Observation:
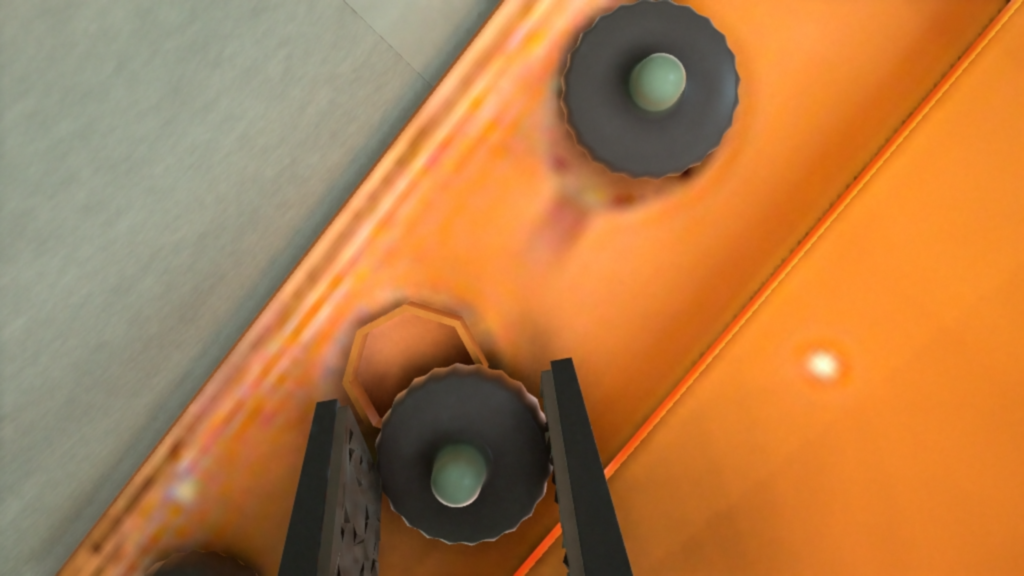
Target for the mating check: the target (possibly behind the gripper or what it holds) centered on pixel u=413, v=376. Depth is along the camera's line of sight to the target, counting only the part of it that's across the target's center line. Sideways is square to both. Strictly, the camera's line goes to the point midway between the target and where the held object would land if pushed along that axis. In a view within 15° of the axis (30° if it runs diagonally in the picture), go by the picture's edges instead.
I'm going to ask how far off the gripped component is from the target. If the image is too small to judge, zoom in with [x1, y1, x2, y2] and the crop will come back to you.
[230, 170, 620, 560]
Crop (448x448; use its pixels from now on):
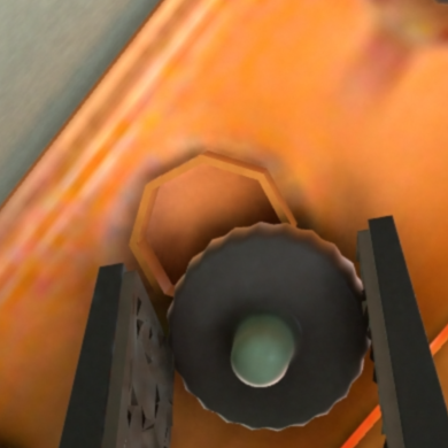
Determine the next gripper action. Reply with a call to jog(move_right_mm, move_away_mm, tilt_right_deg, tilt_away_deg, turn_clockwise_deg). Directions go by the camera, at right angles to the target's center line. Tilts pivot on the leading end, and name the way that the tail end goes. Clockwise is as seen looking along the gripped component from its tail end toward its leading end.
jog(-16.6, -7.2, -1, 1, 0)
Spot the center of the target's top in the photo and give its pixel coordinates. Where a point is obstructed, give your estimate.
(211, 237)
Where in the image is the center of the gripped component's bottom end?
(271, 318)
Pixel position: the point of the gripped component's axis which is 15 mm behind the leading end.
(263, 344)
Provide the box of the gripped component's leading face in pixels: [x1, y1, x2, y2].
[173, 220, 371, 414]
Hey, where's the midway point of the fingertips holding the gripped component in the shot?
(261, 297)
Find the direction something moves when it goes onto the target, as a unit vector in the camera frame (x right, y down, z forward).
[0.05, -0.10, 0.99]
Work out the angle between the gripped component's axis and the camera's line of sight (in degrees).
17
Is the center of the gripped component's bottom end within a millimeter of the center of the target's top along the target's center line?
No
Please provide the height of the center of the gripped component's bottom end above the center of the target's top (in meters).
0.0031
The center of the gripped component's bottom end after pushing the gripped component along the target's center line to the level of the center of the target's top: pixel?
(273, 313)
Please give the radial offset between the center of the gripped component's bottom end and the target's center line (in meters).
0.0181
